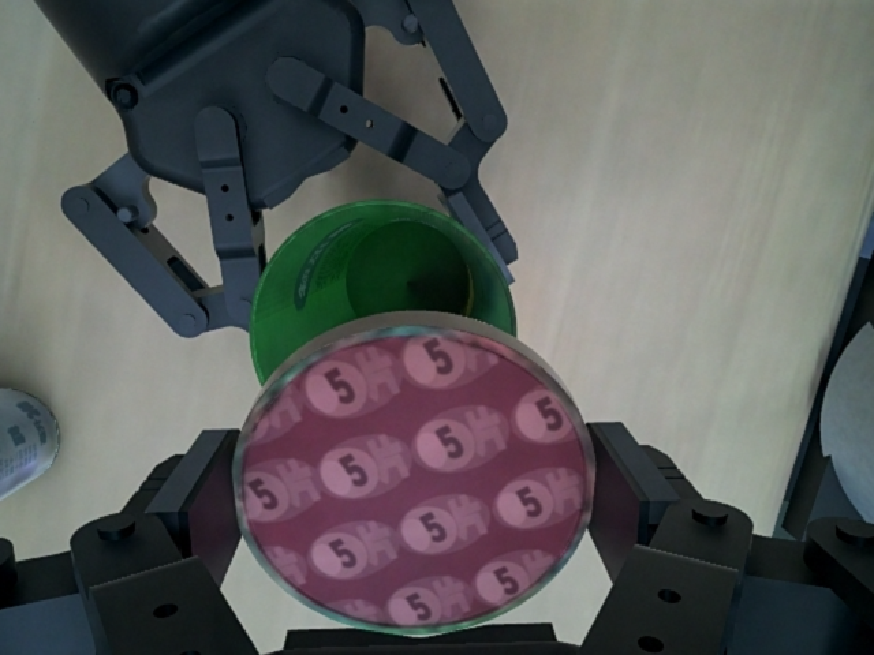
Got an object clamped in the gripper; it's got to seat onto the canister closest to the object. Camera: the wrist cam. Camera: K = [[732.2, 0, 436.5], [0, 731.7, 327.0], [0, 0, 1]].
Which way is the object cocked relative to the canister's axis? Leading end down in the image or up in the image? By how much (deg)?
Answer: up, 14°

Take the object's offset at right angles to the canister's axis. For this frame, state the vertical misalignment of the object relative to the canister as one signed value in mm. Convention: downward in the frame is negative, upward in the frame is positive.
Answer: -23.1 mm

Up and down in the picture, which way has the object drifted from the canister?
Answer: Down

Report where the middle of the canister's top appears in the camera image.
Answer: x=383, y=335

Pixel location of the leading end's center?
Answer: x=415, y=472

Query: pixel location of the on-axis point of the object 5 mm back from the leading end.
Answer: x=415, y=486

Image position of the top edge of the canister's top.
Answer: x=382, y=197

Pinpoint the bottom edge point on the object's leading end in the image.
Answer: x=415, y=608

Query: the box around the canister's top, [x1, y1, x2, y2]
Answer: [247, 199, 516, 464]

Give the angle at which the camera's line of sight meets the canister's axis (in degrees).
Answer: 9°

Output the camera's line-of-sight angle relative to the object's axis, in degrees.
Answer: 33°

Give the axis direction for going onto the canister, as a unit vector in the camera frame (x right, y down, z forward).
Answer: [-0.02, -0.13, 0.99]

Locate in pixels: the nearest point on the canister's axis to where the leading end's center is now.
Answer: x=374, y=360

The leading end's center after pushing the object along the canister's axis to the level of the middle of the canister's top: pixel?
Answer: x=416, y=426
